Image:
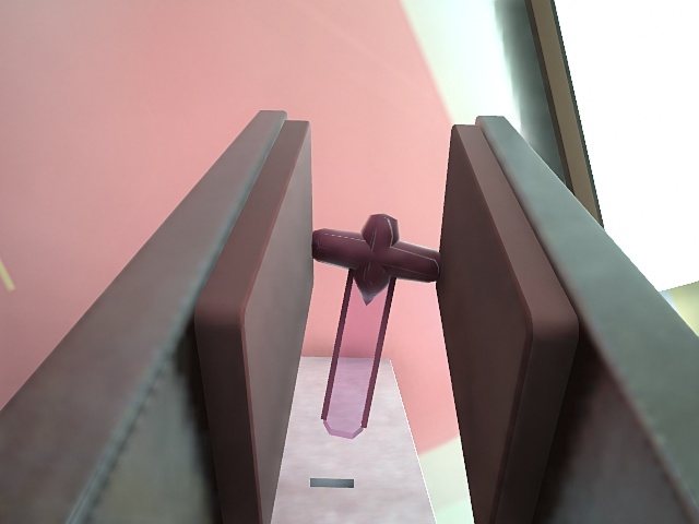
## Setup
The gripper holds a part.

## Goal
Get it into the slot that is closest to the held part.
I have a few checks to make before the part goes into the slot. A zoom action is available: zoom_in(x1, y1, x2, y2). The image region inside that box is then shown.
zoom_in(150, 124, 550, 524)
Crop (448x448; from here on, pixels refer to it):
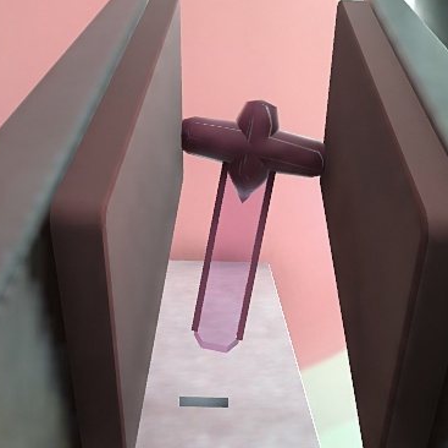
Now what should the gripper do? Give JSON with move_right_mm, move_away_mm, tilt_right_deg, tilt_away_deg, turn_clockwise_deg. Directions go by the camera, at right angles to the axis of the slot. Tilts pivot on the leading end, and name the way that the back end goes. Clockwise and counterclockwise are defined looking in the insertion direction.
{"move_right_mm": -1.3, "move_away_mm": 10.0, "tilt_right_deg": -9, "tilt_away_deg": 2, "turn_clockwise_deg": -4}
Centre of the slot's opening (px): (203, 402)
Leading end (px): (214, 347)
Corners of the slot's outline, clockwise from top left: (179, 396), (228, 397), (228, 407), (177, 406)
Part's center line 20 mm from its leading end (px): (244, 191)
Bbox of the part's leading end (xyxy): [191, 339, 236, 355]
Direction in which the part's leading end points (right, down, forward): [-0.18, 0.97, 0.14]
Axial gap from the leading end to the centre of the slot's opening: 12 mm
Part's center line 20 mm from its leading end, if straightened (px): (218, 188)
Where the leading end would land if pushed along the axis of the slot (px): (211, 440)
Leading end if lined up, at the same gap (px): (205, 318)
